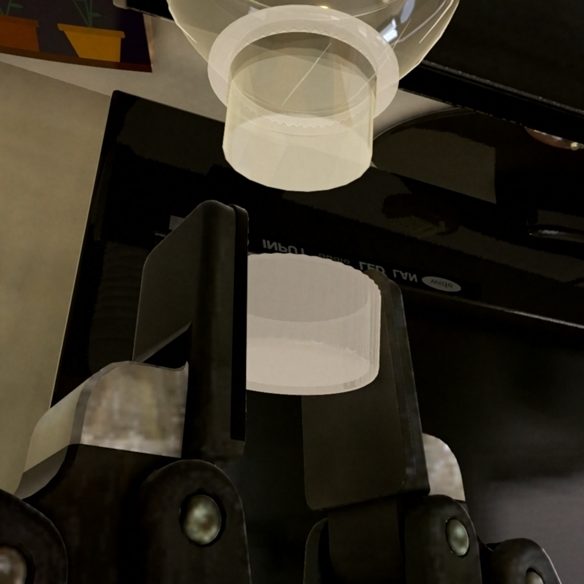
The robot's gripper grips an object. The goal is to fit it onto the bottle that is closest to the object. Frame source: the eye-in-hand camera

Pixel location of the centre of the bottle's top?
[297, 157]
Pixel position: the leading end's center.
[290, 293]
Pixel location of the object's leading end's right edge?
[379, 300]
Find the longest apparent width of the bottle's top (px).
150 px
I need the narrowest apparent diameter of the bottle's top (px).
77 px
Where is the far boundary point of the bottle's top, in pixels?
[294, 191]
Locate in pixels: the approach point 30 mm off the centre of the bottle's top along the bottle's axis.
[283, 338]
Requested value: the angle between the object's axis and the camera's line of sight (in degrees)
67°
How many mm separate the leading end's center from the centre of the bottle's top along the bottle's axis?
21 mm
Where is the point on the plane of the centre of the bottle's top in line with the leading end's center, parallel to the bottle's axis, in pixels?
[299, 179]
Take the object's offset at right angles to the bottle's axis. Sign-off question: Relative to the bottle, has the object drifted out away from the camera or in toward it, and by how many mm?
Out away from the camera, 7 mm
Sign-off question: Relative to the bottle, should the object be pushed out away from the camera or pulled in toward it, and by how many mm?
In toward the camera, 7 mm
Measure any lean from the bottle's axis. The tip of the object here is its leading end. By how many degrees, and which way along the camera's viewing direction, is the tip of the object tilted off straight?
7° away from the camera
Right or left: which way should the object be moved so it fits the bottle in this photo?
left
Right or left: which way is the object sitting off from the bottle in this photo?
right
